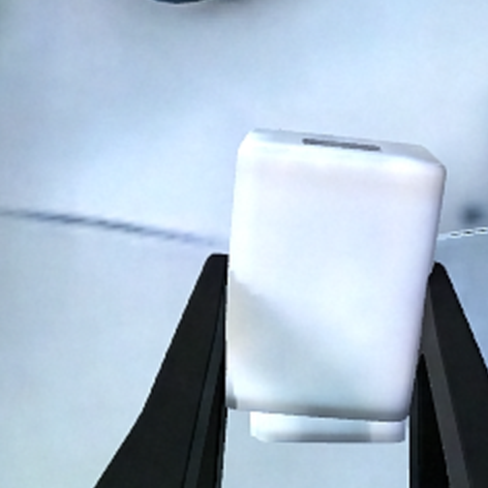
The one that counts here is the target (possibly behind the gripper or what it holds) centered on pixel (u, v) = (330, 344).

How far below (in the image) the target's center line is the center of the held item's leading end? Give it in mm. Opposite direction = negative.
-20.7

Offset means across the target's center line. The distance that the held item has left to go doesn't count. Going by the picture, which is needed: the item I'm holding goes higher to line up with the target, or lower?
lower

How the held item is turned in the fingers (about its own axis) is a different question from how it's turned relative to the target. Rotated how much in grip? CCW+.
-3.0°

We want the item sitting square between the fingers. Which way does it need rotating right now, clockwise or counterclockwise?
It needs rotating counterclockwise, by 3.0°.

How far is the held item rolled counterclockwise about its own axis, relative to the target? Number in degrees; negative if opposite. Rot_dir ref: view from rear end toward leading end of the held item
-6.5

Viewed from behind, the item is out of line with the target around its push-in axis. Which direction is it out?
Clockwise

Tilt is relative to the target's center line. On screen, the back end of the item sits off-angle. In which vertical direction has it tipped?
Down
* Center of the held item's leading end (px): (325, 252)
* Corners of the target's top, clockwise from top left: (255, 240), (403, 238), (402, 441), (261, 443)
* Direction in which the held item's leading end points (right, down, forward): [-0.04, -0.32, 0.95]
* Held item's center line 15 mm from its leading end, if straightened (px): (326, 257)
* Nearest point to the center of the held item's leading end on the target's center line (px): (331, 357)
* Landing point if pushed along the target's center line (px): (325, 248)
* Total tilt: 15.6°
